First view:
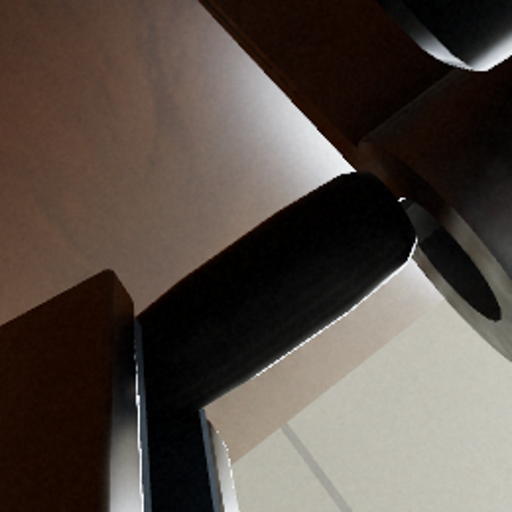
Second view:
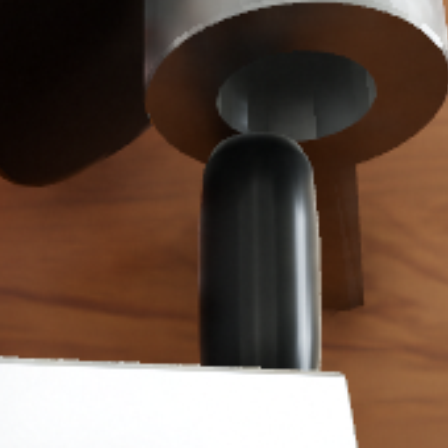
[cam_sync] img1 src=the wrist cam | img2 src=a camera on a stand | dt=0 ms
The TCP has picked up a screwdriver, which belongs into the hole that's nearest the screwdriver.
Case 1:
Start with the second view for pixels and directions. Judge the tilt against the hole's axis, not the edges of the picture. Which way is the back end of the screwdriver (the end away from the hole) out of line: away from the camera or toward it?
Away from the camera

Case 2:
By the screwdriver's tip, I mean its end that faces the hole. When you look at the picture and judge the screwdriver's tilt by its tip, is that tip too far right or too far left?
The tip is too far right.

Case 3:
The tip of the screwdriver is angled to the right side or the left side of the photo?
It is angled to the right side.

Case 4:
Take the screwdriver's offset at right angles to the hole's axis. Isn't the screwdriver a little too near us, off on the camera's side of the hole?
No

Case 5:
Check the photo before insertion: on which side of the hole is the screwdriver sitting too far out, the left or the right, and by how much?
The left, 5.4 mm
